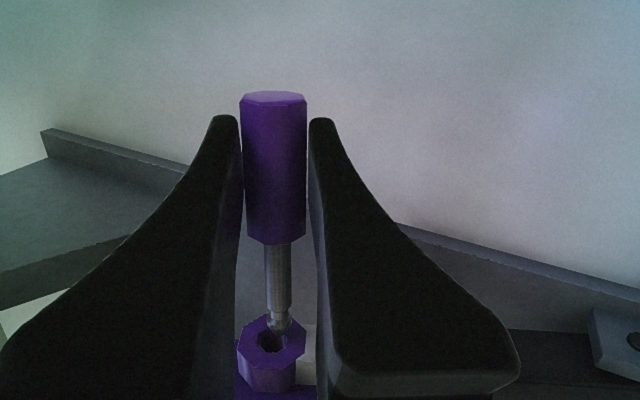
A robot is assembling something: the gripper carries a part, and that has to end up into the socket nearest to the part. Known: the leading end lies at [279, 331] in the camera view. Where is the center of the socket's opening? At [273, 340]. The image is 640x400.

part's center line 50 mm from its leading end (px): [276, 191]
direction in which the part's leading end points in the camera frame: [-0.03, 0.90, 0.43]
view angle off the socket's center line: 41°
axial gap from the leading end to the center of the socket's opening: 3 mm
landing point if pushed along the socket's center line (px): [279, 339]

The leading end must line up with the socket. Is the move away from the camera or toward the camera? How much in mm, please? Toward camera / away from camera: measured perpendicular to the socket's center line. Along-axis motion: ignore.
0 mm

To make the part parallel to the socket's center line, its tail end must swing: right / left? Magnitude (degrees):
0°

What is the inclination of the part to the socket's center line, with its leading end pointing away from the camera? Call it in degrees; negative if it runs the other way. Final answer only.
-4
